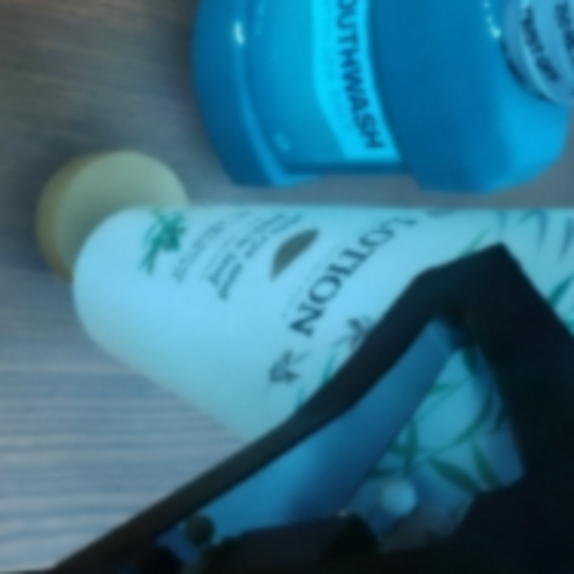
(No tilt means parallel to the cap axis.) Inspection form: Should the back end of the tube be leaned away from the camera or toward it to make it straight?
The back end should be leaned 4° away from the camera.
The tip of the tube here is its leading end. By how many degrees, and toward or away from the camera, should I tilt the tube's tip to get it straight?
4 degrees, toward the camera.
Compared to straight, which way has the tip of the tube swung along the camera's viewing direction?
Away from the camera
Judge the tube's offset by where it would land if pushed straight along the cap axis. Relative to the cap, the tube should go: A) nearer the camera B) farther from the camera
A
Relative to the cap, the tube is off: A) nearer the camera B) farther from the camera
B
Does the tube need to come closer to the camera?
Yes.
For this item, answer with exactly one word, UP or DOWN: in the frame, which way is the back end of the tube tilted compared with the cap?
UP
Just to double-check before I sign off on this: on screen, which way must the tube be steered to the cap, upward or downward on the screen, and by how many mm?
Upward, 16.7 mm
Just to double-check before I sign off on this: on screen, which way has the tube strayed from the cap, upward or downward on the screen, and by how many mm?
Downward, 16.7 mm
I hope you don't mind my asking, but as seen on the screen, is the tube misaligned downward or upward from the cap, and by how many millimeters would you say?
Downward, 16.7 mm
